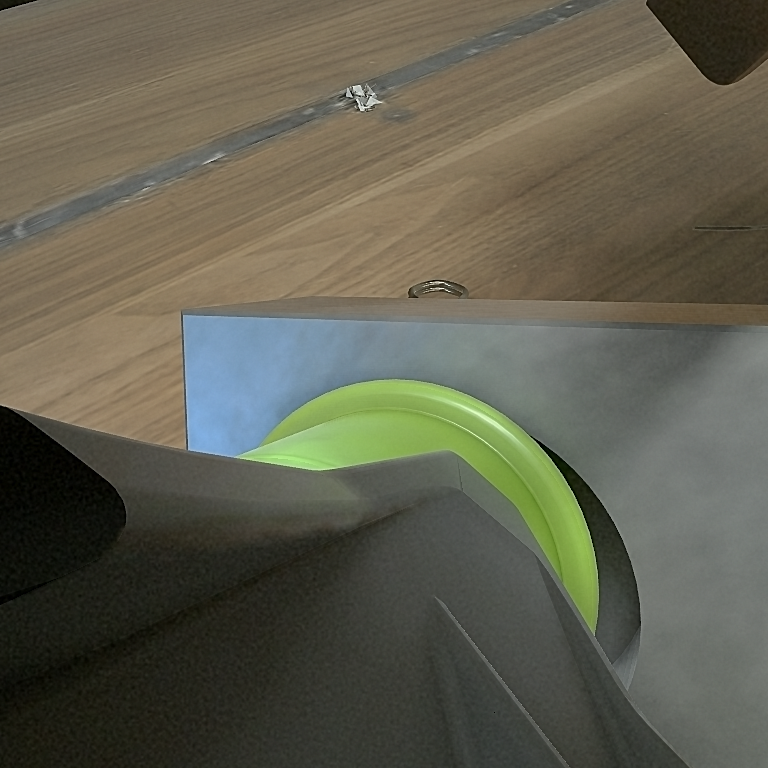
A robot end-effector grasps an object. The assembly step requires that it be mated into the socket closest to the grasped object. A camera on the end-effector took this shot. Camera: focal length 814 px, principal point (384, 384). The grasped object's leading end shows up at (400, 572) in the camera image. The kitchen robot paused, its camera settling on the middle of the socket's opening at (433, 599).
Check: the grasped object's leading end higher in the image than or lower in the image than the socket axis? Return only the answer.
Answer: Higher

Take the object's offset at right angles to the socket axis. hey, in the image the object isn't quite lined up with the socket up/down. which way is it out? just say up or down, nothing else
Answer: up

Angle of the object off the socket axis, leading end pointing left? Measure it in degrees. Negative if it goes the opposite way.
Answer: +0.3

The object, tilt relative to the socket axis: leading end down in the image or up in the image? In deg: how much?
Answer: 5.1 degrees down

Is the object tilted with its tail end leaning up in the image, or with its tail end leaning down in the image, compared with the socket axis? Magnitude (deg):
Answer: 5.1 degrees up

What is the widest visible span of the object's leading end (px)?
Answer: 397

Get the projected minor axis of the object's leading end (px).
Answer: 352

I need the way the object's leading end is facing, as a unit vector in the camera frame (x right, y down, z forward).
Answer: [0.37, -0.06, 0.93]

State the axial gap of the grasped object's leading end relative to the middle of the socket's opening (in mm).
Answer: 2

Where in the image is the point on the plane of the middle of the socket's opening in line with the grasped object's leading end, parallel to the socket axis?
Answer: (406, 566)
